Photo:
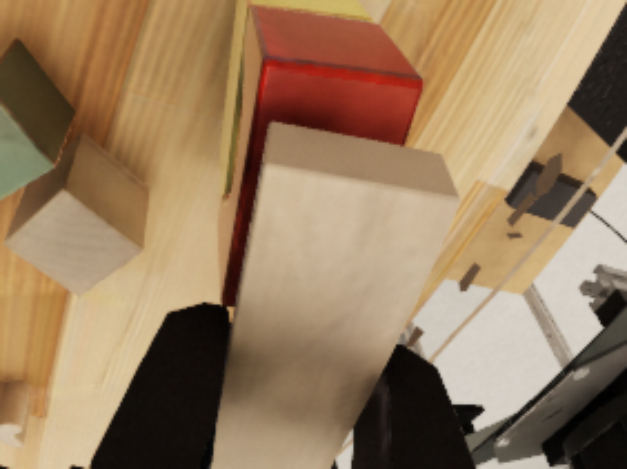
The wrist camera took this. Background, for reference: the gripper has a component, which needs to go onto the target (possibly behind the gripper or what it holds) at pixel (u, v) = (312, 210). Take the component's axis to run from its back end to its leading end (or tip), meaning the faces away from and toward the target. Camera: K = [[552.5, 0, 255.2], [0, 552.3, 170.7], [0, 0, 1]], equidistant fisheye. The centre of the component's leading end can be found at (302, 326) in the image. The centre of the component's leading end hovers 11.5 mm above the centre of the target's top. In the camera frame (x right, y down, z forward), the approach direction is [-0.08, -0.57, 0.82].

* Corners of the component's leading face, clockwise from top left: (269, 119), (443, 152), (319, 442), (211, 427)
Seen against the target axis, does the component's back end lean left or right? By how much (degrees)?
Left, 9 degrees
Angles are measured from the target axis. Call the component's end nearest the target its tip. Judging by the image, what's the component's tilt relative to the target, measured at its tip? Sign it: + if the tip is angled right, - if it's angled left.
9°
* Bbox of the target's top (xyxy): [219, 57, 429, 313]
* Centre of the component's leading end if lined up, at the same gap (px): (323, 249)
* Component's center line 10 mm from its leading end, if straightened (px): (309, 365)
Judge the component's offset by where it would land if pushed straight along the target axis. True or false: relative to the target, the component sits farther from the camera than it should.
True
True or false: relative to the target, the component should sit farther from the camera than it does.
False
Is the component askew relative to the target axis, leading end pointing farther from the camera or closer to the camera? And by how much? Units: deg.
Farther, 6 degrees
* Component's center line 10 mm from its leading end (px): (301, 363)
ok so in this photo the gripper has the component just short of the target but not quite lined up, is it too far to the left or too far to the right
too far to the left
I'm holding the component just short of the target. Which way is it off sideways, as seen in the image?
Left.
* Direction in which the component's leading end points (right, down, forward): [0.09, -0.51, 0.85]
